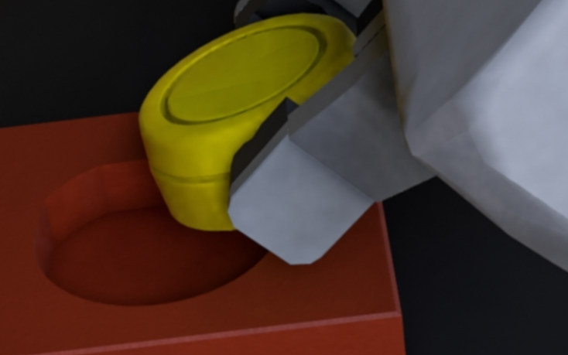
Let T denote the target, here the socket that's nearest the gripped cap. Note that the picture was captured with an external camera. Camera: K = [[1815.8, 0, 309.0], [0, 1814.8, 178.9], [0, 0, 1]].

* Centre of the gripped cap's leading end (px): [278, 157]
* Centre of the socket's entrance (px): [153, 224]
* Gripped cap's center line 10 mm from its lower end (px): [256, 111]
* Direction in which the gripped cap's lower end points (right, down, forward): [0.38, 0.81, 0.46]
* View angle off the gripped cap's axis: 63.9°
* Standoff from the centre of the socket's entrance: 9.9 mm
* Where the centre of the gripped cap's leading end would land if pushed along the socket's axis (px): [283, 202]
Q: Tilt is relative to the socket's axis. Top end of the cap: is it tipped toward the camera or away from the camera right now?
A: away
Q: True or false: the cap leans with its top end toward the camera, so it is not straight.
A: False
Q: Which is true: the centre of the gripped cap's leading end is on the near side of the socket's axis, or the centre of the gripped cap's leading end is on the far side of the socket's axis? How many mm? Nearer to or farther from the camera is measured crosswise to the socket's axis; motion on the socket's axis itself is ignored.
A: Far side, 0.6 mm
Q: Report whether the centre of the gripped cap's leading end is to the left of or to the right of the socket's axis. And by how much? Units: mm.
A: Right, 23.8 mm
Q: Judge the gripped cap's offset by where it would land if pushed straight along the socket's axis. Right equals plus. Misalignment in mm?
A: 23.8 mm
